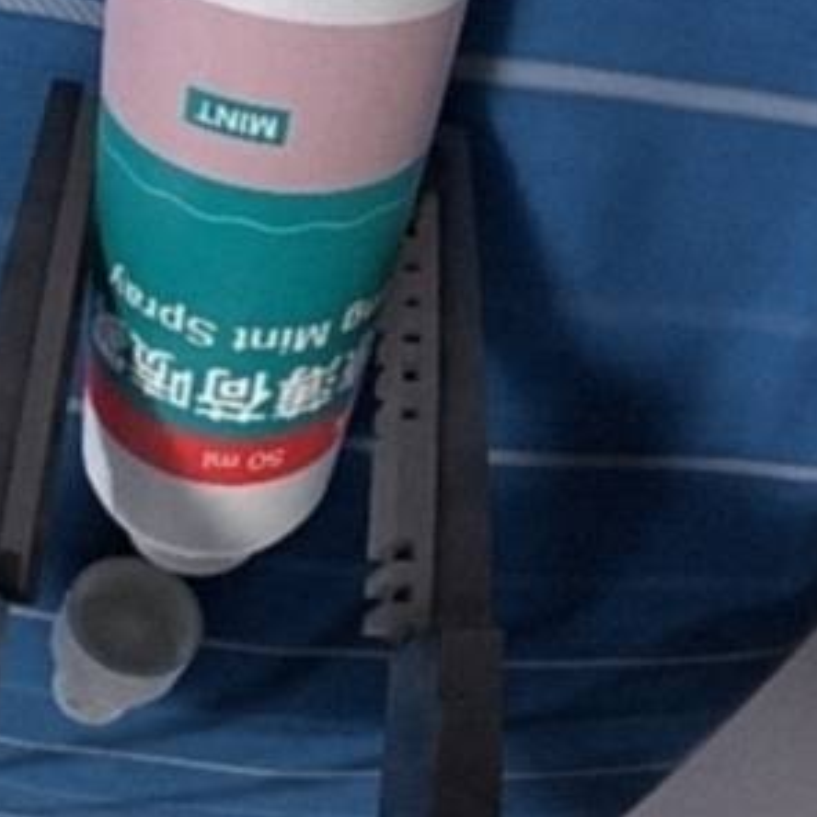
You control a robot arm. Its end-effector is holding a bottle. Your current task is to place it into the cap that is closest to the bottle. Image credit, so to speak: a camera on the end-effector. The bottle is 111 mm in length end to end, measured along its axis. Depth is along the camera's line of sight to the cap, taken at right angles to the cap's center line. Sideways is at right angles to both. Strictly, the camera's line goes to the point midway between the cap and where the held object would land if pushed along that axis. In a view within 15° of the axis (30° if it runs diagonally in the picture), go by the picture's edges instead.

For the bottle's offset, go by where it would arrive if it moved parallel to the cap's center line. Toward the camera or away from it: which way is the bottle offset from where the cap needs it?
Toward

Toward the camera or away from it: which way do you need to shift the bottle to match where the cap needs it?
Away

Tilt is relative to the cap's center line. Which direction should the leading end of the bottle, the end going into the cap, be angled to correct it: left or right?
left

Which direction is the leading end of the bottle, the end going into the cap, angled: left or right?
right
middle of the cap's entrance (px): [135, 615]
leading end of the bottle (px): [194, 517]
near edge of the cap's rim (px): [107, 661]
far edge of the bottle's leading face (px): [221, 468]
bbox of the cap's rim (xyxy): [73, 562, 195, 670]
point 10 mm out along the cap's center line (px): [151, 589]
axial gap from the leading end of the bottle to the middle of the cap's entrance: 35.2 mm
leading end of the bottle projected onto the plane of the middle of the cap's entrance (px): [132, 622]
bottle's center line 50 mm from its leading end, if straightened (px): [323, 283]
